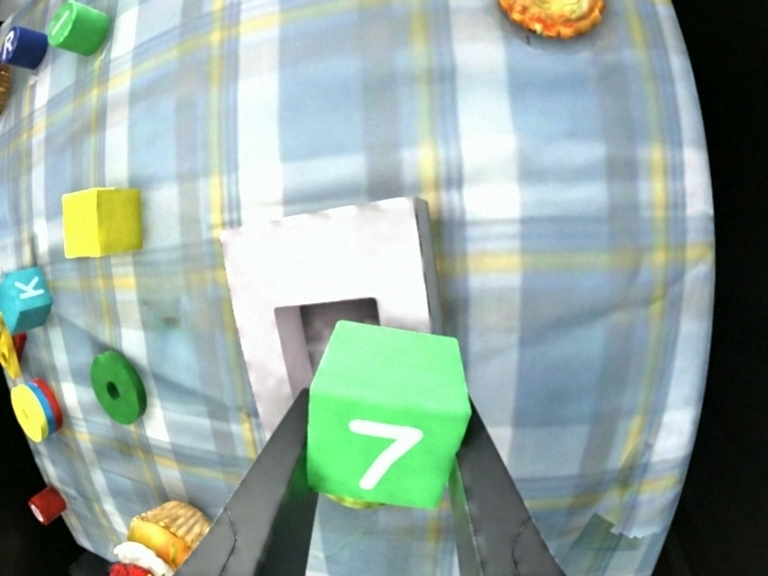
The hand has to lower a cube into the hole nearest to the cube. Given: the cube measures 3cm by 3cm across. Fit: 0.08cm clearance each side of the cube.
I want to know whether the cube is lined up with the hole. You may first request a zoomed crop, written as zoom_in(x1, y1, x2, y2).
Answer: zoom_in(180, 166, 590, 576)
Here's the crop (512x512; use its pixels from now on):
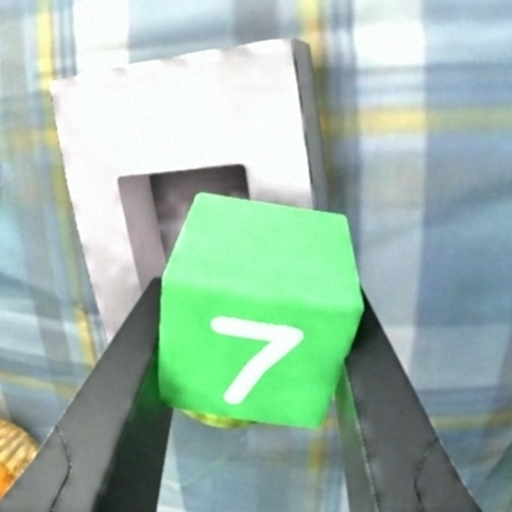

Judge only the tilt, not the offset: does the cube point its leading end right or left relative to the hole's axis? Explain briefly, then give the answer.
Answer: Leading end at (261, 265)
30 mm back along its center line: (250, 365)
If it were straight, that would be at (226, 340)
The difference has a component of 22.4 px right
At about 6.24 px/mm, that's 22.4 / 6.24 = 3.6 mm
Its back end leans asin(3.6 / 30) = 7° that way, so its leading end points left
So: left

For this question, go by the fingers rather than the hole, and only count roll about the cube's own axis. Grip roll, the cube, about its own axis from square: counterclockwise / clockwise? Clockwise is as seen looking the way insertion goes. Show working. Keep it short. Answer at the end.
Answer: Across its leading end, its midline runs from (191, 253) to (331, 275)
Square in the fingers, that would run from (191, 264) to (332, 264)
So it's rolled about 10° clockwise
So: clockwise

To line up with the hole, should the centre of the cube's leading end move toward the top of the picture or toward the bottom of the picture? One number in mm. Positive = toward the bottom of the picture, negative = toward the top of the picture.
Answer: -2.2

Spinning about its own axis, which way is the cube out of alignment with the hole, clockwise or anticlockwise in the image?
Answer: It's out clockwise.

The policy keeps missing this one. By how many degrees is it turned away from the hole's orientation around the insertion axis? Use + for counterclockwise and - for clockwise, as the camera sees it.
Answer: -18°

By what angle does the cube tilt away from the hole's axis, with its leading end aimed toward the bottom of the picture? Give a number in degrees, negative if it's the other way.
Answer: -9

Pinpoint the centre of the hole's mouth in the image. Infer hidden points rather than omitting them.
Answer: (189, 236)

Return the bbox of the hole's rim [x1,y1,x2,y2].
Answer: [116, 162, 265, 297]

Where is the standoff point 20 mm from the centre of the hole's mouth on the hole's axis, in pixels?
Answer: (157, 270)

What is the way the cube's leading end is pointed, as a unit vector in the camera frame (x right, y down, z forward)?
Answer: [0.07, -0.34, 0.94]

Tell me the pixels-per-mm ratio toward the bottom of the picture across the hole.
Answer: 4.0

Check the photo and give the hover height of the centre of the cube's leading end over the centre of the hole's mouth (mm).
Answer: 8.2 mm

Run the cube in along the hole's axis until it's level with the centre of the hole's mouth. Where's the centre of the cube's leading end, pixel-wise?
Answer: (268, 251)
